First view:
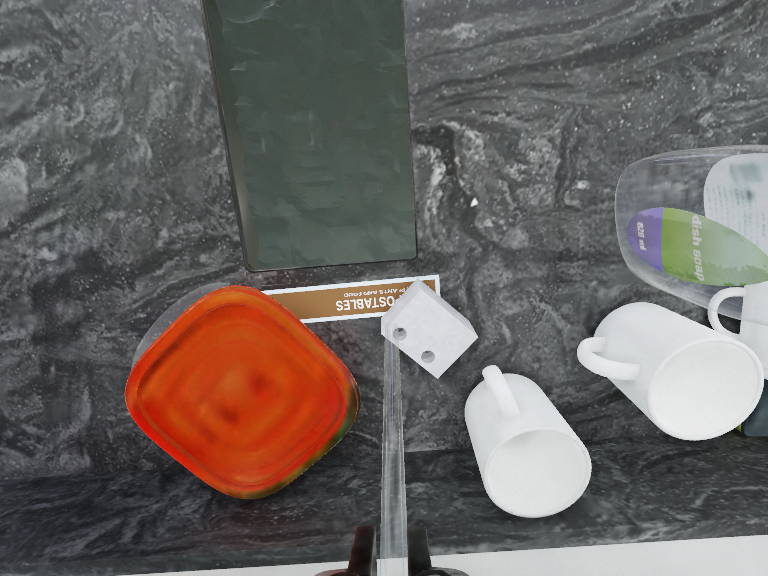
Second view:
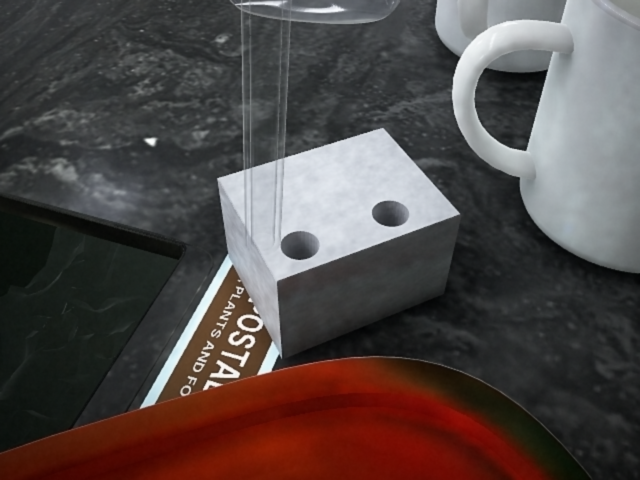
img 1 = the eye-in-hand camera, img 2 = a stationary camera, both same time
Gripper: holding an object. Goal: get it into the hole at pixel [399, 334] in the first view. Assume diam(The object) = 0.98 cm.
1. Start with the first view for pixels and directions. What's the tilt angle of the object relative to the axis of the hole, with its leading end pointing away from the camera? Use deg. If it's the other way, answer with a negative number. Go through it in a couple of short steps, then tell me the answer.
If it were straight, the object would be seen about 20° from end-on
It's seen about 25° from end-on
Its back end leans 25 - 20 = 5° away from the camera, so its leading end points toward the camera
=> -5
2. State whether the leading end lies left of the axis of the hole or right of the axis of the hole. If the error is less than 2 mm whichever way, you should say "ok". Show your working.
Leading end at [391, 326], hole at [399, 334]
Gap along the axis ≈ 4.3 mm
Pushed straight in, it lands at [391, 324]
Its miss has a component of 7.5 px left
Scale that way ≈ 1.28 px/mm
Offset = 7.5 / 1.28 = 5.9 mm
=> Left
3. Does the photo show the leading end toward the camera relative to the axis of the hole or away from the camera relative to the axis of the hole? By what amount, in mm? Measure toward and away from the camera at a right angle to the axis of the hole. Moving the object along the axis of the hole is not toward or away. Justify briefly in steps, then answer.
The first view: leading end at [391, 326], hole at [399, 334]
The second view: leading end at [262, 241], hole at [300, 245]
Let g be the gap along the axis, d the offset away from the first view's camera, and s the offset to the right in the first view
s ≈ -5.9 mm
In the first view it looks -6.7 mm out along the axis: 0.37 g + 0.93 d + 0.02 s = -6.7
In the second view it looks 1.3 mm out along the axis: 0.68 g - 0.28 d + 0.68 s = 1.3
Solving: g = 4.2 mm, d = -8.8 mm
=> Toward, 8.8 mm
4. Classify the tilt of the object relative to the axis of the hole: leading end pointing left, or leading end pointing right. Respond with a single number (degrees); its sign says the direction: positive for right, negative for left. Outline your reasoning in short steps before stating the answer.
Leading end at [391, 326]
50 mm back along its center line: [391, 358]
If it were straight, that would be at [392, 352]
The difference has a component of 1.1 px left
At about 1.52 px/mm, that's 1.1 / 1.52 = 0.7 mm
Its back end leans asin(0.7 / 50) = 1° that way, so its leading end points right
=> 1
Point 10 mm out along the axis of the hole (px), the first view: [400, 339]
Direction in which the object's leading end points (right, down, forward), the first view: [0.01, -0.34, 0.94]
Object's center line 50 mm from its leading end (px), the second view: [264, 95]
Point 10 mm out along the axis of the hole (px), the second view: [299, 220]
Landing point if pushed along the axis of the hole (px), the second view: [263, 251]
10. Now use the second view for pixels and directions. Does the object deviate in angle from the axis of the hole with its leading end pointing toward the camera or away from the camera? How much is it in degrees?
Away, 3°
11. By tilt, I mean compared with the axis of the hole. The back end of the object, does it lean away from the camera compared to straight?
No
